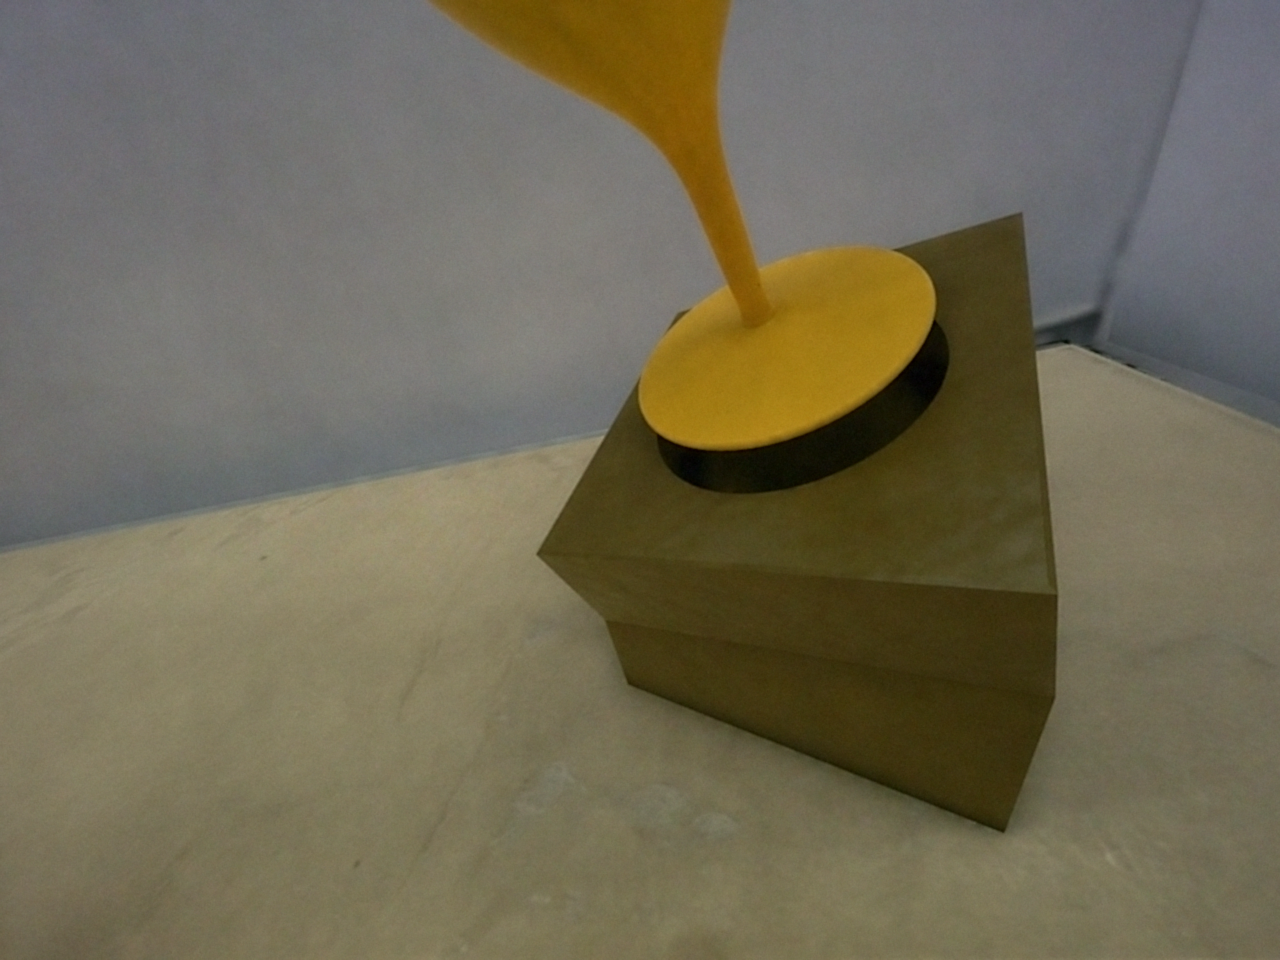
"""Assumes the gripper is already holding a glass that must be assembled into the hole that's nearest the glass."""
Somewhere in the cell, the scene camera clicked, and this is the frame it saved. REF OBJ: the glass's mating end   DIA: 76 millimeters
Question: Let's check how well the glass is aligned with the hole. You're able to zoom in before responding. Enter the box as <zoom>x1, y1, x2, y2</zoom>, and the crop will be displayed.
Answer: <zoom>460, 0, 1120, 660</zoom>
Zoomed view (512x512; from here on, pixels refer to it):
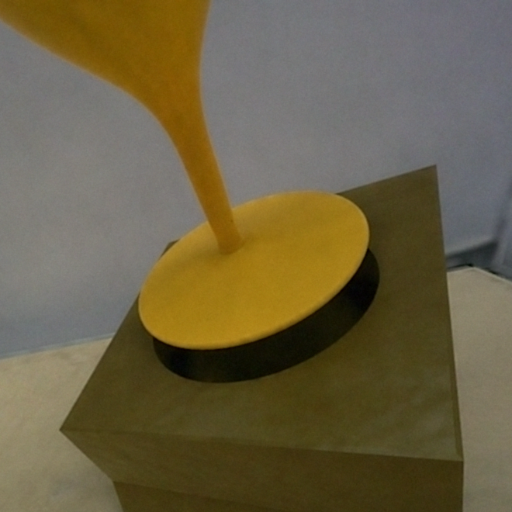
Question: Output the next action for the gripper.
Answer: Tilt the glass's rear end 3.6° away from the viewer, pivoting on its leading end. Then push it straight in.
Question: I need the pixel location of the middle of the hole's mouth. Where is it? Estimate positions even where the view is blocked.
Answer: [250, 298]
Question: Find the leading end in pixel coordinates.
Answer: [239, 266]
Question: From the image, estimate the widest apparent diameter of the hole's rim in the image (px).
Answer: 240
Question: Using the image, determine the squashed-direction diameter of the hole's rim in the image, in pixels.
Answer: 130
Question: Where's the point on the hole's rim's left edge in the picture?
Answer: [152, 340]
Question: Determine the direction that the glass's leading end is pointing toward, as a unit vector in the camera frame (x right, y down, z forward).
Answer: [0.47, 0.62, 0.63]
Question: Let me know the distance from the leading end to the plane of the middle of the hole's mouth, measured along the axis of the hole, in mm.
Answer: 13.6
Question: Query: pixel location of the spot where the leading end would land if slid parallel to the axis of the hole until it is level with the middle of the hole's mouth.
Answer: [252, 297]
